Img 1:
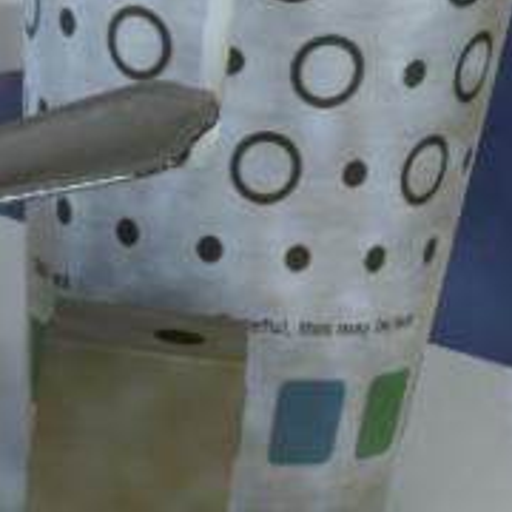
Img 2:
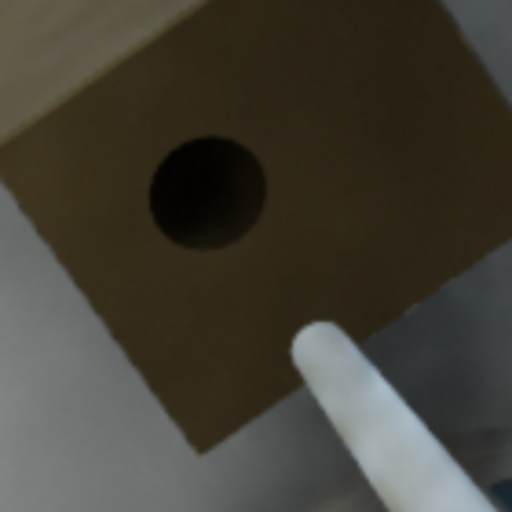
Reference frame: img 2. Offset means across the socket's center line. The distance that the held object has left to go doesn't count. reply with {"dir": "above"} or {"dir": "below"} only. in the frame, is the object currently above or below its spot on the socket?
{"dir": "below"}
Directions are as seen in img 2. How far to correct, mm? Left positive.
0.8 mm
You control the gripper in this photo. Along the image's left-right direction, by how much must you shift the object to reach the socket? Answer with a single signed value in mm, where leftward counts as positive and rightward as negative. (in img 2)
+0.8 mm
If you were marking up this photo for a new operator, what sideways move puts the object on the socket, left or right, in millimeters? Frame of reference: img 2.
Left, 0.8 mm
